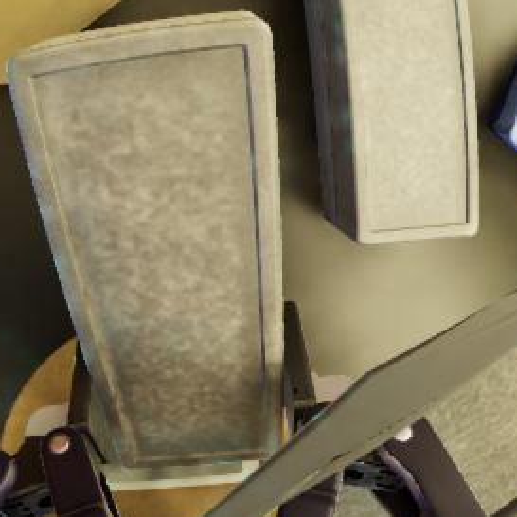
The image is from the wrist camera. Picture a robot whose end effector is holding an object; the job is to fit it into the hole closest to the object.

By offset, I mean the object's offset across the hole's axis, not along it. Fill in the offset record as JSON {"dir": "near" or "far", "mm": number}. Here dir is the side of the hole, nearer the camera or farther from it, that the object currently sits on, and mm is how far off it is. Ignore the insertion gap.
{"dir": "near", "mm": 3.7}

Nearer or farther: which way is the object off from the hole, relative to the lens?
Nearer

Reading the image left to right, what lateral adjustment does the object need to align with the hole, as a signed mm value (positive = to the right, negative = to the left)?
-13.6 mm

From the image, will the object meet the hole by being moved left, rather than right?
Yes

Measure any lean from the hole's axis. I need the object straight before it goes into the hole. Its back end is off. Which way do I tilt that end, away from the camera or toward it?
Toward the camera.

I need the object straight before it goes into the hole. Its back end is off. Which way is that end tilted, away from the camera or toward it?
Away from the camera.

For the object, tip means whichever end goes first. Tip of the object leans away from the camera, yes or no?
No
